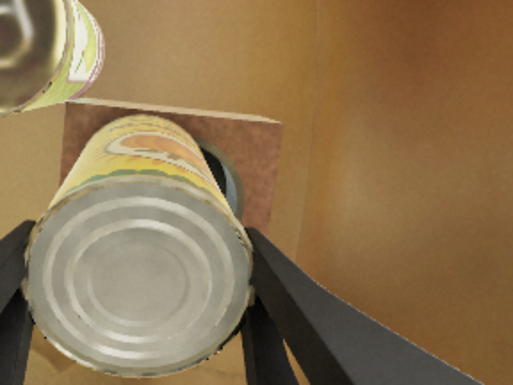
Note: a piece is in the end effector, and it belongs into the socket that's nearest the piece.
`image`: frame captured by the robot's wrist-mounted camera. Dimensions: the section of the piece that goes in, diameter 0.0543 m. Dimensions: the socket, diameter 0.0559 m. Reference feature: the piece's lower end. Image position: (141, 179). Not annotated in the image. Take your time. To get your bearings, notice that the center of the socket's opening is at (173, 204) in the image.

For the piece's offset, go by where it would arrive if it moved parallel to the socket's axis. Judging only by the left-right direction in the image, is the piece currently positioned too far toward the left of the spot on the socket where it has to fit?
Yes
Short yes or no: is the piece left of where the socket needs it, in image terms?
Yes
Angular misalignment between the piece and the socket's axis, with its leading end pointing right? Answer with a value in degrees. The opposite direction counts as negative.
-1.2
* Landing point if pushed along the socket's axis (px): (142, 175)
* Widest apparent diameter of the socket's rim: 127 px
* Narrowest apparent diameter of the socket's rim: 120 px
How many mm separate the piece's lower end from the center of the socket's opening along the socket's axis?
Unclear at this size: probably 0 to 16 mm. A closer look would settle it.
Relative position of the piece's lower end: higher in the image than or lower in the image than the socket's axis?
Higher
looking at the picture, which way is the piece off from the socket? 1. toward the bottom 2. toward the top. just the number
2
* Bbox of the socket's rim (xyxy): [110, 142, 236, 262]
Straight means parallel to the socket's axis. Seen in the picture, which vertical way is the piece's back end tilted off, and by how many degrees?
Down, 4.1°
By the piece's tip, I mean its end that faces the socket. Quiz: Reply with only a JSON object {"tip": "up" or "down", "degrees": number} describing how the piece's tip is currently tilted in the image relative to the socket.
{"tip": "up", "degrees": 4.1}
